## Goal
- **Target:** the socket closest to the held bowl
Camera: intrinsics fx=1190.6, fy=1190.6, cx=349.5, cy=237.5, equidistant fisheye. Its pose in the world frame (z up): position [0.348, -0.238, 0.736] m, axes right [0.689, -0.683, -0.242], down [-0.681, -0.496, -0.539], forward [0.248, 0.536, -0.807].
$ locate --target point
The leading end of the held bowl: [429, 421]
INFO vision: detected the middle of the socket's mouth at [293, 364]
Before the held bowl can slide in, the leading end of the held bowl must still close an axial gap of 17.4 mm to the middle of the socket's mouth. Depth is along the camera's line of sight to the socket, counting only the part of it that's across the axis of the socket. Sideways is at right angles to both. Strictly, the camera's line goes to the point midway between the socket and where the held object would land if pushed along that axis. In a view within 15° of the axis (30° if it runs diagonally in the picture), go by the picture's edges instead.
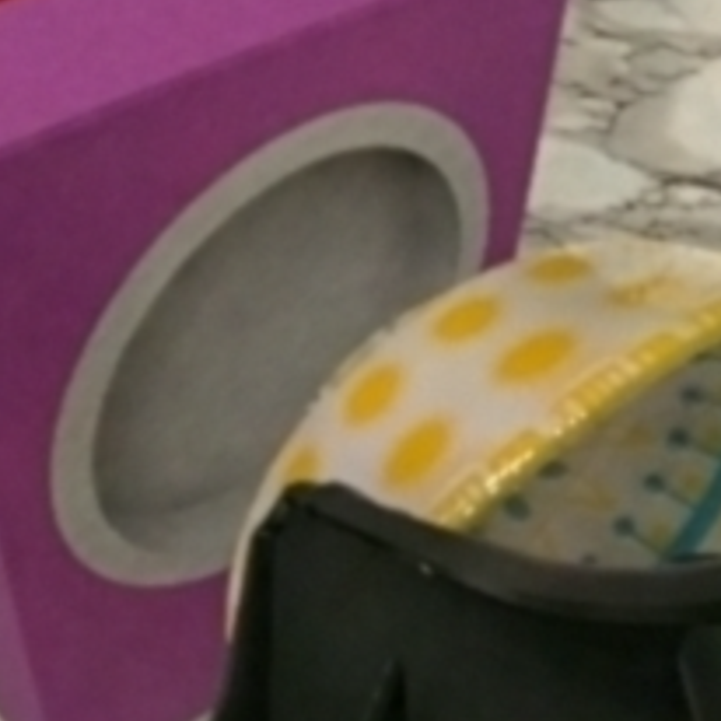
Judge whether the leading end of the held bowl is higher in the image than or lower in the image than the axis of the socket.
higher
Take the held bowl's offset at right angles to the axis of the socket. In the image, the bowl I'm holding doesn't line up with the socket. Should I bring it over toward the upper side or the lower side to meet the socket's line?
lower
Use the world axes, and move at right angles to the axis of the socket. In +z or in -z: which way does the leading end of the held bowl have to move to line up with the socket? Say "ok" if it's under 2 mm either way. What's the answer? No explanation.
+z
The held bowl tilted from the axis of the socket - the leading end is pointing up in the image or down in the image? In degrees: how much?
up, 8.2 degrees
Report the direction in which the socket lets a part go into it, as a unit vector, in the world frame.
[0.00, 1.00, 0.00]
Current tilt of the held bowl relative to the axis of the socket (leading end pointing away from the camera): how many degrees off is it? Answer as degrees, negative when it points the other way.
10.9
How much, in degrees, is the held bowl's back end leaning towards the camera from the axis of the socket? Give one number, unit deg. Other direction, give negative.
10.9
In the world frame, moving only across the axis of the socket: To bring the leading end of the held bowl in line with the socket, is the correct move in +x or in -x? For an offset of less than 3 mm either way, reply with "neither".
-x
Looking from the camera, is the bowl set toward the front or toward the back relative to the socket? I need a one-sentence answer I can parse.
It is set toward the back.
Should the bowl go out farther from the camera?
No
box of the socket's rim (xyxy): [91, 146, 461, 553]
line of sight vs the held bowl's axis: 55.3 degrees
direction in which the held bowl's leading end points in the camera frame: [-0.51, -0.52, 0.69]
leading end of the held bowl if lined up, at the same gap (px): [370, 427]
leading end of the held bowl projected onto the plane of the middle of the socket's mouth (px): [355, 362]
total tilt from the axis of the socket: 13.6 degrees
